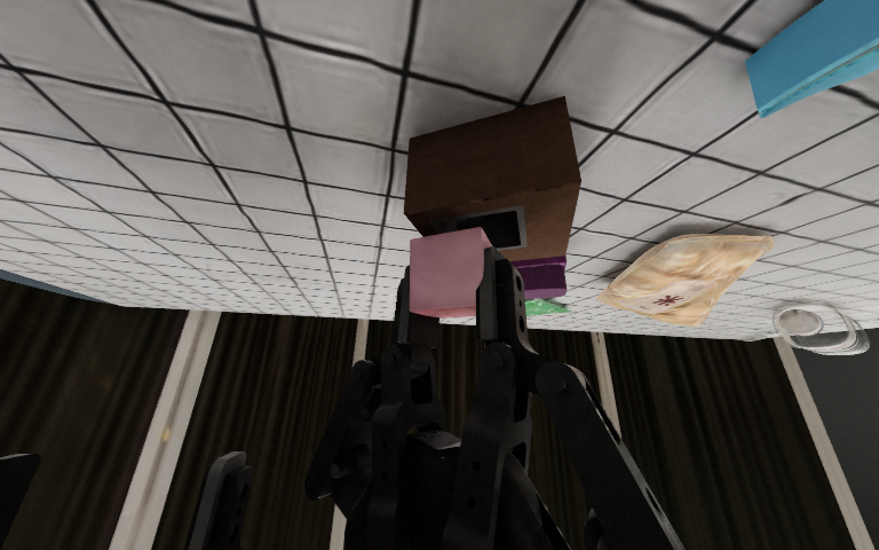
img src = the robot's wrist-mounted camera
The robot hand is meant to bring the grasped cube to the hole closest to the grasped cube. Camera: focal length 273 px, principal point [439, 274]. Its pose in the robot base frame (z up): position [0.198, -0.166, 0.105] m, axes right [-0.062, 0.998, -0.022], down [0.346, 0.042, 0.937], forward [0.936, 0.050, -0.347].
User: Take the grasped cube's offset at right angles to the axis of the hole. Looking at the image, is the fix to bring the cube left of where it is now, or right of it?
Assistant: The fix is to bring it right.

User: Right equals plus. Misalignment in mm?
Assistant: -12.7 mm

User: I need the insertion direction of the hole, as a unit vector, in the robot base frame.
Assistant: [0.00, 0.00, -1.00]

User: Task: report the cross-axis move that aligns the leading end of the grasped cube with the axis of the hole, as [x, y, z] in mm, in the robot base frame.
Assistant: [-3.2, 12.4, 0.0]

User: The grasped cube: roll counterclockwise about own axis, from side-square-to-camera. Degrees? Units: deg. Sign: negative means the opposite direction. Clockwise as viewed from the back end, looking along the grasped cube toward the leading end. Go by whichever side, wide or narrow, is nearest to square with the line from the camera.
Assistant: 17.5

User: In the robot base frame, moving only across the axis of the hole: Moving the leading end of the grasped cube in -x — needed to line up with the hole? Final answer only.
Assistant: Yes

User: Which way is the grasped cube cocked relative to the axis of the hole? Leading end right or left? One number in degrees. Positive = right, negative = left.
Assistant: -1.8

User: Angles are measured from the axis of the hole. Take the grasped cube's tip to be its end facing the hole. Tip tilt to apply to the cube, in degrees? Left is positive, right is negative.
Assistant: -1.8°

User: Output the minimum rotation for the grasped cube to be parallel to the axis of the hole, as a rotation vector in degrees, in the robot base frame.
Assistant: [3, -5, 0]

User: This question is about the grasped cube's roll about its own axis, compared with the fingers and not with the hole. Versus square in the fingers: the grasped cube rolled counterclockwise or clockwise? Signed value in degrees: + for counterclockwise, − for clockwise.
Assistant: -10.9

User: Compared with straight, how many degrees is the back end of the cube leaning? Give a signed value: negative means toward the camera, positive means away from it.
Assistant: +5.5°

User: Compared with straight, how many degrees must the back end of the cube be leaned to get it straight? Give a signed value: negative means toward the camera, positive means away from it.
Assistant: -5.5°

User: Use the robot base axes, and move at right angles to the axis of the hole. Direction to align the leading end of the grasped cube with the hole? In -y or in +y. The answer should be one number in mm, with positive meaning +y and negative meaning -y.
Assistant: 12.4

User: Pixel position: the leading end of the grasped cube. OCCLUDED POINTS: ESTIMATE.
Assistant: [455, 244]

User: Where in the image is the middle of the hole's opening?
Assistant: [482, 235]

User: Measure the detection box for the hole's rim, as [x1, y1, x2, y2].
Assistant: [436, 210, 521, 253]

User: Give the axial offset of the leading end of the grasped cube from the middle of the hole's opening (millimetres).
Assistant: 4.3 mm

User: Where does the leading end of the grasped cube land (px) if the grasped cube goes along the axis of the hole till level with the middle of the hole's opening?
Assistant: [455, 237]

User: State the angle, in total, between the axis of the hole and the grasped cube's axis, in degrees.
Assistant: 5.8°
